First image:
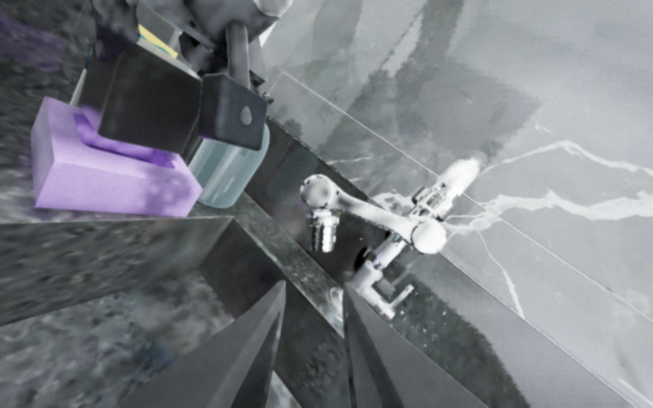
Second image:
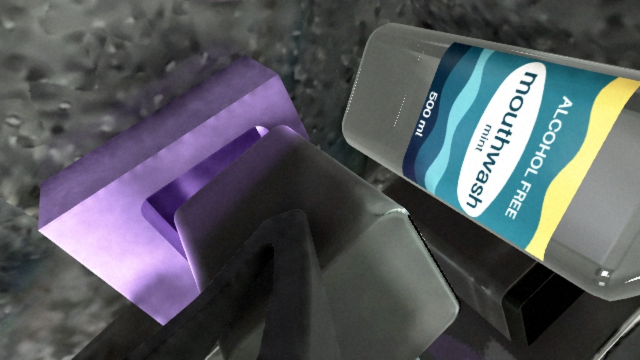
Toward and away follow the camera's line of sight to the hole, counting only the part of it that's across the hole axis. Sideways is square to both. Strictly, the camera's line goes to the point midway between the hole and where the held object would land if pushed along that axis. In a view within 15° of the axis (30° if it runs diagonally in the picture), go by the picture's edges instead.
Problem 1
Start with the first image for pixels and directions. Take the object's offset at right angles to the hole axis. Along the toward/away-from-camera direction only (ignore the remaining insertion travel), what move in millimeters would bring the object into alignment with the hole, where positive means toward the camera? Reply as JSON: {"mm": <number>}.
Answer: {"mm": 12.4}
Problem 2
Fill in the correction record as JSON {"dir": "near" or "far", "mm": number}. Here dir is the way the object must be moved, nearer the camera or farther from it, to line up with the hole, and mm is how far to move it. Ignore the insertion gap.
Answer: {"dir": "near", "mm": 12.4}
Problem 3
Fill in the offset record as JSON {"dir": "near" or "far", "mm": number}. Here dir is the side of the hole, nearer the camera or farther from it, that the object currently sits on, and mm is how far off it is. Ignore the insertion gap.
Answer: {"dir": "far", "mm": 12.4}
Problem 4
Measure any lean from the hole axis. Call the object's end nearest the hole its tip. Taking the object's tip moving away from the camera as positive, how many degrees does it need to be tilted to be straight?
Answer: -2°
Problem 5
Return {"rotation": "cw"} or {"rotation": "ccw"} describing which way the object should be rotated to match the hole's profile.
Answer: {"rotation": "cw"}
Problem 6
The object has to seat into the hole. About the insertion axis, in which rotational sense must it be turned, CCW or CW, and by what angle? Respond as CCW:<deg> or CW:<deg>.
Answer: CW:7
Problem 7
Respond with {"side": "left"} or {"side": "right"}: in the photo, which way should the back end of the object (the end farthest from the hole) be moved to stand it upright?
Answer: {"side": "right"}
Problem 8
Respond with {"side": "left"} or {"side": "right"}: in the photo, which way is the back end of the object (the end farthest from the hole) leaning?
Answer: {"side": "left"}
